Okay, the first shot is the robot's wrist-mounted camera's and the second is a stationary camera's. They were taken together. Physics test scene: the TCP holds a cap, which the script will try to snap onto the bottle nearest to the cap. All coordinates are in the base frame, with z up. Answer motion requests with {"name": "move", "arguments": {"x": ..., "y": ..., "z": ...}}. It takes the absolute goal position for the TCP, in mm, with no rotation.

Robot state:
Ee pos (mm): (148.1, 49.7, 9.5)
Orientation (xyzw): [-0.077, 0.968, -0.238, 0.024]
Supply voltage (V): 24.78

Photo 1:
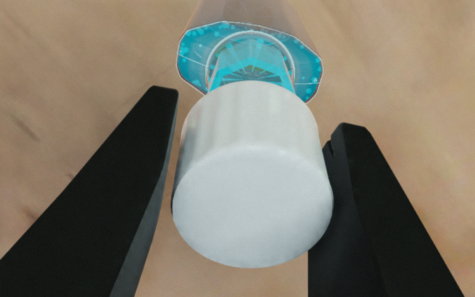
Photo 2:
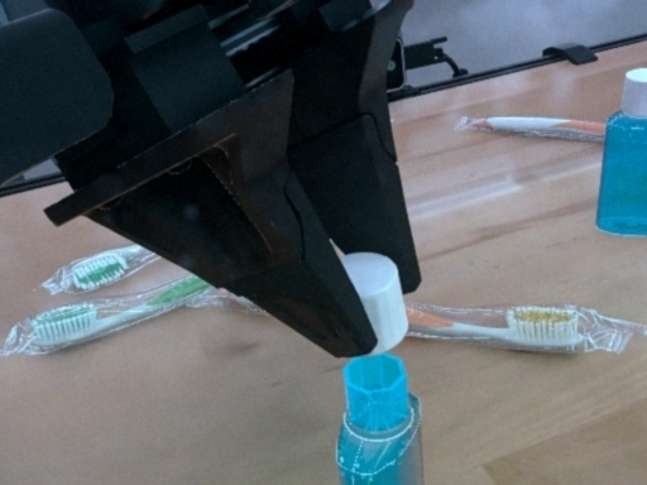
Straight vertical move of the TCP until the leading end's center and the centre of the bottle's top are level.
{"name": "move", "arguments": {"x": 148.1, "y": 49.7, "z": -4.5}}

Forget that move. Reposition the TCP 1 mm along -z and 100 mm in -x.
{"name": "move", "arguments": {"x": 48.1, "y": 49.7, "z": 8.5}}

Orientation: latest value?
[-0.077, 0.968, -0.238, 0.024]
